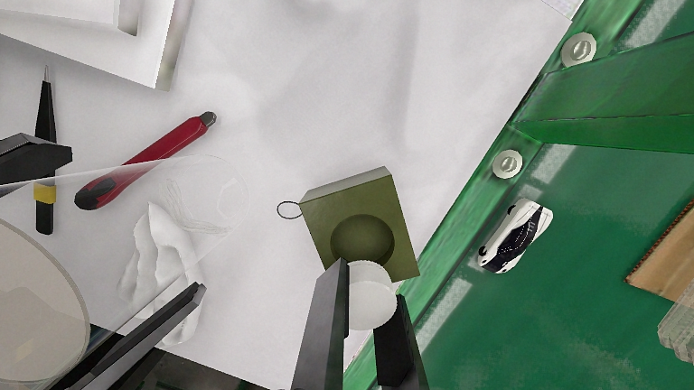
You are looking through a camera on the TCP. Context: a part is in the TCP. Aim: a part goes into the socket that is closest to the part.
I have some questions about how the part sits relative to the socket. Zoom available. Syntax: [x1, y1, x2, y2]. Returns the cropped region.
[290, 180, 460, 350]
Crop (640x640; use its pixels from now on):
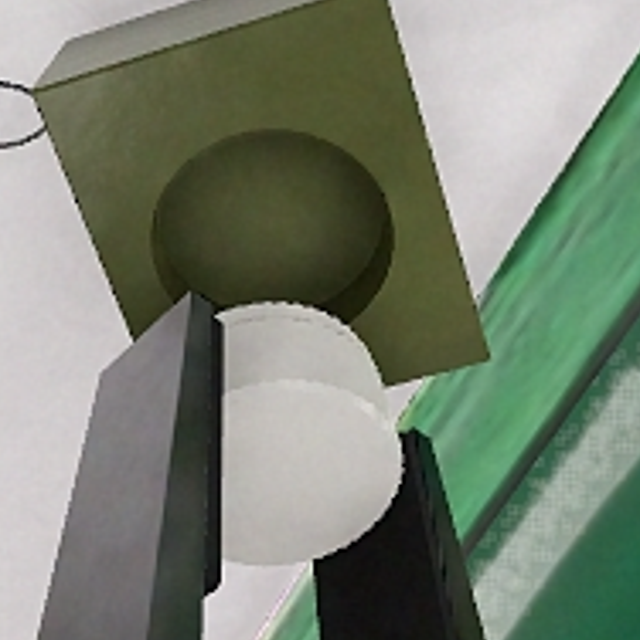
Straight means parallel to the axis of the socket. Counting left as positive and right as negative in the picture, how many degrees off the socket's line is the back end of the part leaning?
-5°
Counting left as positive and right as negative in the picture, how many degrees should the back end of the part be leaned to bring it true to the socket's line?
5°
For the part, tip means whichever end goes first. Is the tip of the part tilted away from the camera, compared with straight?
No
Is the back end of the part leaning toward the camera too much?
No
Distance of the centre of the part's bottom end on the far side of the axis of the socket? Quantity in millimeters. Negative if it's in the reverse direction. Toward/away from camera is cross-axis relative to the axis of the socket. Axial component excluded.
22.9
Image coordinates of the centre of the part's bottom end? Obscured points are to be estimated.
(264, 393)
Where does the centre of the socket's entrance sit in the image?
(271, 242)
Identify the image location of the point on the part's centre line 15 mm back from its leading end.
(276, 464)
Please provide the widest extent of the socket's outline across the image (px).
244 px
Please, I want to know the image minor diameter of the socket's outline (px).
218 px
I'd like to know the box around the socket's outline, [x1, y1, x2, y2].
[150, 129, 394, 348]
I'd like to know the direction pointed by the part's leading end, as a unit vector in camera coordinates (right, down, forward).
[-0.07, -0.38, 0.92]
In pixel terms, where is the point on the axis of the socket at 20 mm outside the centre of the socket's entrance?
(276, 305)
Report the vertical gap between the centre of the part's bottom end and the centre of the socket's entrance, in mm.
10.3 mm
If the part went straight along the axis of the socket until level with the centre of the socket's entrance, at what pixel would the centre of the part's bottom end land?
(263, 356)
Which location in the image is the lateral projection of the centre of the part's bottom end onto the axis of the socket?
(274, 272)
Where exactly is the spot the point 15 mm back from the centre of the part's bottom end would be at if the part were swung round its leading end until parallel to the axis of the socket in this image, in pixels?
(267, 455)
